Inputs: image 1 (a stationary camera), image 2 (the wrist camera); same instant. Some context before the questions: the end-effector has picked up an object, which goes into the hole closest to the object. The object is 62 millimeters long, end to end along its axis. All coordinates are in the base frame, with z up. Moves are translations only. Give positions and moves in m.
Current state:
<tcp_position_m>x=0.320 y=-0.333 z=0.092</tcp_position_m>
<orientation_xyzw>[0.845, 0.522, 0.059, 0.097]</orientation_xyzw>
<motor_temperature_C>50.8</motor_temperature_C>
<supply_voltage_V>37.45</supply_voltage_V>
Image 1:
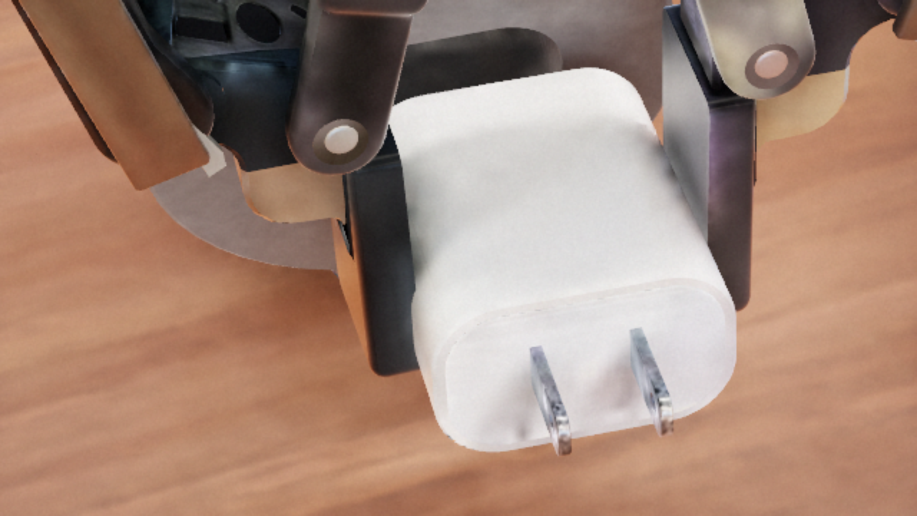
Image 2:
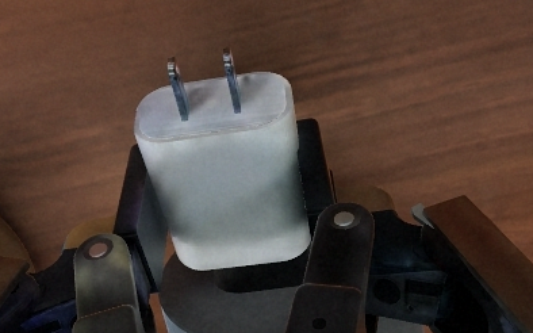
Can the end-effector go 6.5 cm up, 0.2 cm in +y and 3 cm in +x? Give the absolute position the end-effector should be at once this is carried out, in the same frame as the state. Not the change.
x=0.350 y=-0.331 z=0.157
